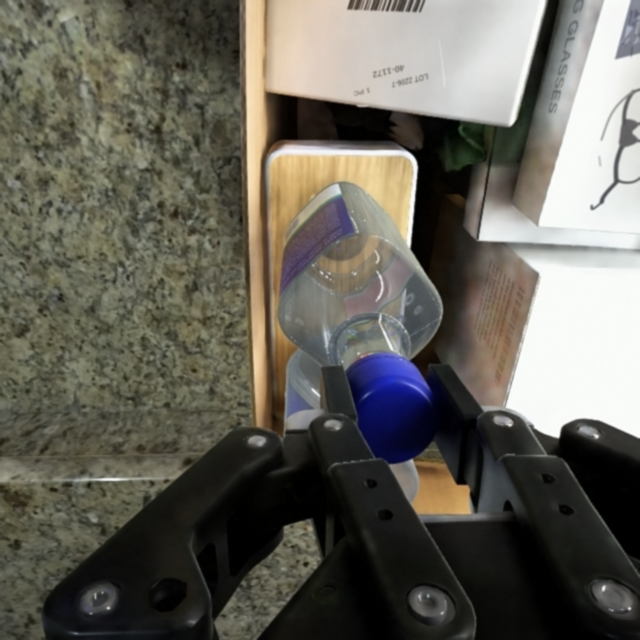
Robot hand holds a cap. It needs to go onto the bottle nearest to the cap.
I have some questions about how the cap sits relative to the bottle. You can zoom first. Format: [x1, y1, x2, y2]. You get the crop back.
[270, 280, 460, 470]
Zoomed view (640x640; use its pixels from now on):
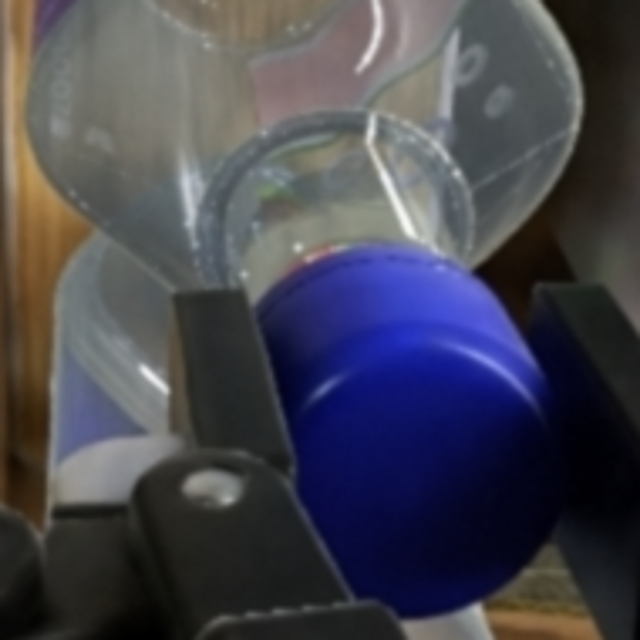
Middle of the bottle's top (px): (357, 332)
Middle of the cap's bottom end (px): (372, 384)
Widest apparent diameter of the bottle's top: 242 px
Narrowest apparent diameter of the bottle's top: 201 px
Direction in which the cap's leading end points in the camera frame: [-0.06, -0.29, 0.96]
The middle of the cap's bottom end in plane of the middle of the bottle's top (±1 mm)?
No
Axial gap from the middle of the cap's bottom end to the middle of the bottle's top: 7.3 mm
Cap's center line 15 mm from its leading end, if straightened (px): (395, 475)
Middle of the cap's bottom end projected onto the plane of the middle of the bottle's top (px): (362, 345)
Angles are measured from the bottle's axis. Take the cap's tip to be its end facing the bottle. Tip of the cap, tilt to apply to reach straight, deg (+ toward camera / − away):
8.8°
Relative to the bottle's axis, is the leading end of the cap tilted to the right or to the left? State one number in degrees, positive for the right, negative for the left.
-3.7
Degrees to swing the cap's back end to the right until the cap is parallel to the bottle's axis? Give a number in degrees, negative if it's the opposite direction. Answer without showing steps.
-3.7
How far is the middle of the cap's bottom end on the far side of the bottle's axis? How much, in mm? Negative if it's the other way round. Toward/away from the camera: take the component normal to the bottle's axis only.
1.7
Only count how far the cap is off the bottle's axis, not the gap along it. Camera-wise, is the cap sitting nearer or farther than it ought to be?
farther
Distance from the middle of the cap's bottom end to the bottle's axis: 1.7 mm
